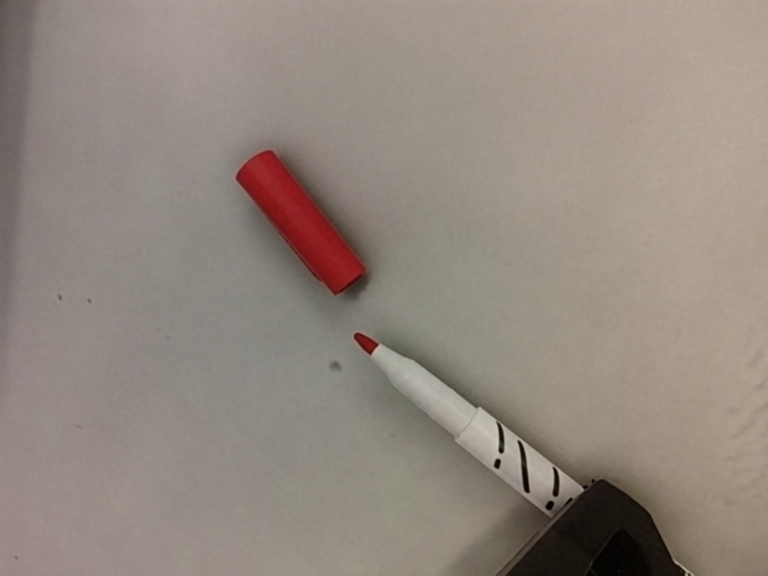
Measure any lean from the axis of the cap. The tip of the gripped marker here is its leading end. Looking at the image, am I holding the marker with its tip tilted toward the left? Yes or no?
Yes
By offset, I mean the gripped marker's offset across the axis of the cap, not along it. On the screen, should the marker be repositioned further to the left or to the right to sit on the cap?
It should be repositioned further to the right.
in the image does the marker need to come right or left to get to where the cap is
right
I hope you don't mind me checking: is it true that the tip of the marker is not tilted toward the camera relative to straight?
Yes
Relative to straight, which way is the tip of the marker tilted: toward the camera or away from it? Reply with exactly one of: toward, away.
away
